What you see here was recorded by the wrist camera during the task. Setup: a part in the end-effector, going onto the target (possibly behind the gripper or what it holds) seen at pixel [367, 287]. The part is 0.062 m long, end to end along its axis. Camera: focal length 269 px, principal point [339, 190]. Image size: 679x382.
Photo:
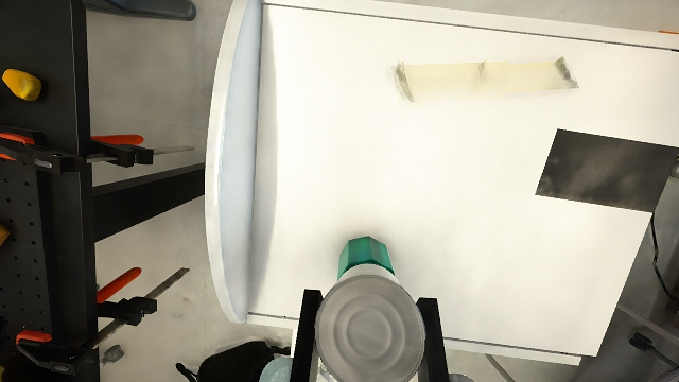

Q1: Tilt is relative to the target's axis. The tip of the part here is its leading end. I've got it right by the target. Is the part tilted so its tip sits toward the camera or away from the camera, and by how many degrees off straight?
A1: Tip away from the camera, 24°
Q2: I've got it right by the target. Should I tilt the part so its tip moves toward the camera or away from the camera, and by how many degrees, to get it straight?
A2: Tip toward the camera, 24°
